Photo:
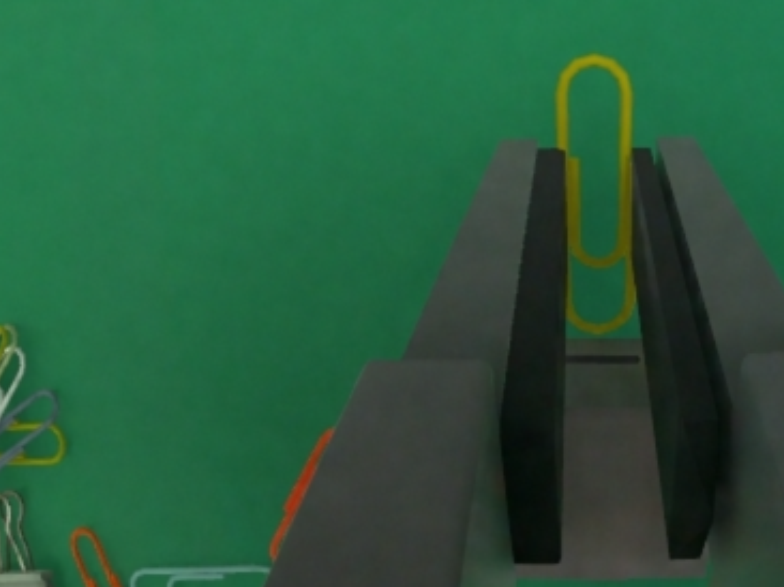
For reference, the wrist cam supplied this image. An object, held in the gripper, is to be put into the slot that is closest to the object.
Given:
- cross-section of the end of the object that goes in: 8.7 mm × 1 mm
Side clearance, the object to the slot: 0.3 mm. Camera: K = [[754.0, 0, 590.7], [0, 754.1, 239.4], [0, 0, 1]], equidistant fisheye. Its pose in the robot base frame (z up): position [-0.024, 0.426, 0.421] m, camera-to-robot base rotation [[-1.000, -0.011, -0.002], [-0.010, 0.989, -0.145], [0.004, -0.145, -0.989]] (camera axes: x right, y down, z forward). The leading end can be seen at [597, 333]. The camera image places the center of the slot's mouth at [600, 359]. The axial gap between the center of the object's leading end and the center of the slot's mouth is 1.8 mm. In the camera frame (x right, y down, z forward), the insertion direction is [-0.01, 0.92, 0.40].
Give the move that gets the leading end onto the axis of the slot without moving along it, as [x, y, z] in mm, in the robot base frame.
[-0.3, 1.5, 2.4]
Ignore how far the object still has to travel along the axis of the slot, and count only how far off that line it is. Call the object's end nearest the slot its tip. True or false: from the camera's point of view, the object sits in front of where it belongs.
False
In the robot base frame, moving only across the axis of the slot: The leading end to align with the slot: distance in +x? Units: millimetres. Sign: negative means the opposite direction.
0
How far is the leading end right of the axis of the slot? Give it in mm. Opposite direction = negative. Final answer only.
0
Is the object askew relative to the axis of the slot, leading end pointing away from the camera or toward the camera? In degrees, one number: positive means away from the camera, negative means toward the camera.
+1
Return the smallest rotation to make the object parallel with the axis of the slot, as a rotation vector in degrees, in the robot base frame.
[1, 0, -1]
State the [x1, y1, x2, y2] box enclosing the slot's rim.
[559, 355, 640, 363]
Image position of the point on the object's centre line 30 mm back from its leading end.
[598, 80]
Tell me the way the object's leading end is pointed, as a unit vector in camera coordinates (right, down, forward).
[0.00, 0.91, 0.41]
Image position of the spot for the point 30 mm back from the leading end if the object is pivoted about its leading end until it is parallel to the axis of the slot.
[601, 79]
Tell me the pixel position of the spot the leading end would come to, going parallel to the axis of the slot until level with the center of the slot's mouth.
[597, 346]
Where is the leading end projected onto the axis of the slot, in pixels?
[600, 346]
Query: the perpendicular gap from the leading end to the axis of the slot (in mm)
3 mm
